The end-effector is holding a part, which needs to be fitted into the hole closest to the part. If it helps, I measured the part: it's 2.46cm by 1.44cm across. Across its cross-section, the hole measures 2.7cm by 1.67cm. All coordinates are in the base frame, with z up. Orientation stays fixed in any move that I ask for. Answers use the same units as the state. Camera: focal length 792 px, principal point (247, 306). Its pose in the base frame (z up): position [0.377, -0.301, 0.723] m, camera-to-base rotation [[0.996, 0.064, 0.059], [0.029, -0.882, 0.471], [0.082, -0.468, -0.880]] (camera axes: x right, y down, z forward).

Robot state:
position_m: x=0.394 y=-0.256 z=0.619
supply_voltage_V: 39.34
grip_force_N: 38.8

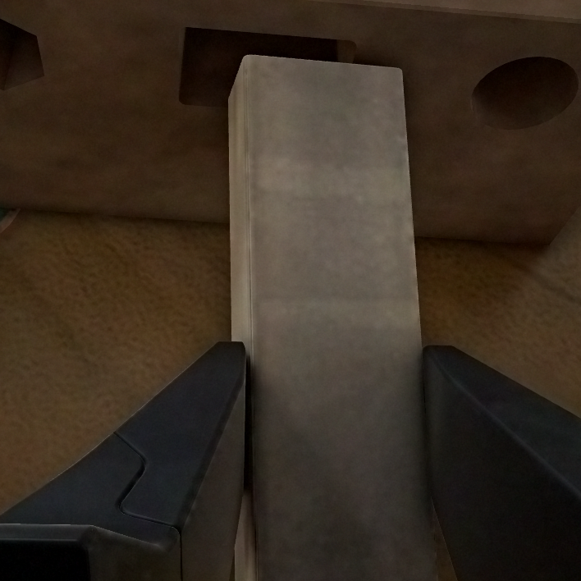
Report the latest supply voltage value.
39.34 V
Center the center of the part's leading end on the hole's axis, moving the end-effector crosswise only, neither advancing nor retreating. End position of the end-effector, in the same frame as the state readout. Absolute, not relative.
x=0.386 y=-0.256 z=0.617
